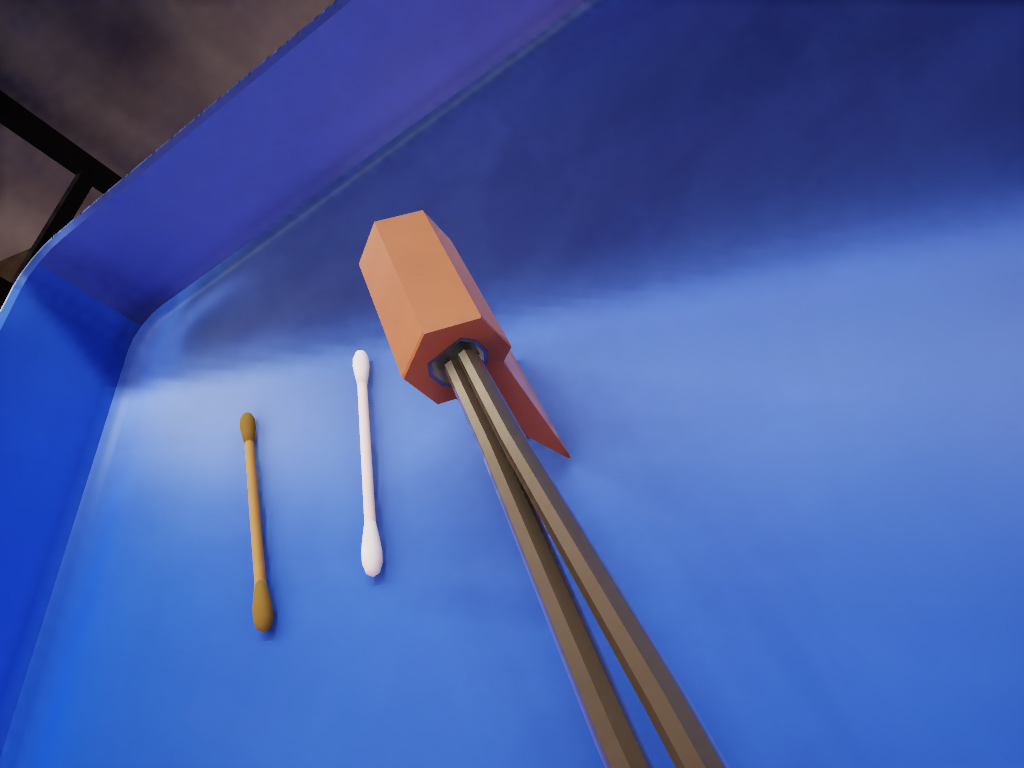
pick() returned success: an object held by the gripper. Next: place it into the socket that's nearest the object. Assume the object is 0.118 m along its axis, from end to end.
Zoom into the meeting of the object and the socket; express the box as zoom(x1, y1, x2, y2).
zoom(350, 260, 580, 490)
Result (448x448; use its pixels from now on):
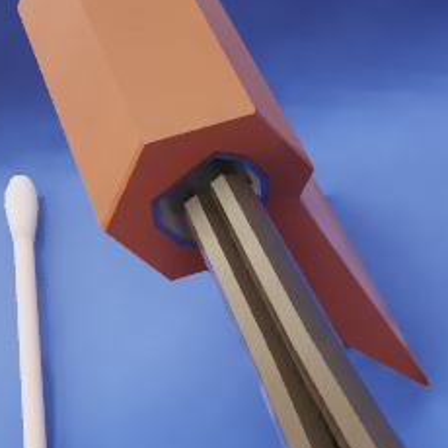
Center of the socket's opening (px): [211, 200]
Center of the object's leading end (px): [219, 202]
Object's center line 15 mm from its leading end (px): [283, 331]
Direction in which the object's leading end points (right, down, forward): [-0.38, -0.68, 0.63]
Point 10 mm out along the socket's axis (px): [249, 281]
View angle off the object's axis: 47°
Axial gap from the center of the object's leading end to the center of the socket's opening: 0.0010 m
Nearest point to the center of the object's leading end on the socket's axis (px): [214, 207]
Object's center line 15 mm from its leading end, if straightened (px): [279, 327]
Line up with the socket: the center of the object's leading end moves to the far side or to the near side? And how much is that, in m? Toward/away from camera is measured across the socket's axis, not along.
0.0004 m to the far side
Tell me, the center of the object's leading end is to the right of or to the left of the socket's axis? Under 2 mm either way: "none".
none
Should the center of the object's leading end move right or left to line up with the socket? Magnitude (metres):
0.0005 m left
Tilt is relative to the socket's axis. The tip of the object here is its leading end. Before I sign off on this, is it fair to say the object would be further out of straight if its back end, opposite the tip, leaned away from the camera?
Yes
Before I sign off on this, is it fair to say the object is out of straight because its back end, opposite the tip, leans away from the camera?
Yes
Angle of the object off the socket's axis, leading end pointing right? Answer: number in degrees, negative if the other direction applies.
-1
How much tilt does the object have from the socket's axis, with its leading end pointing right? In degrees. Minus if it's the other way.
-1
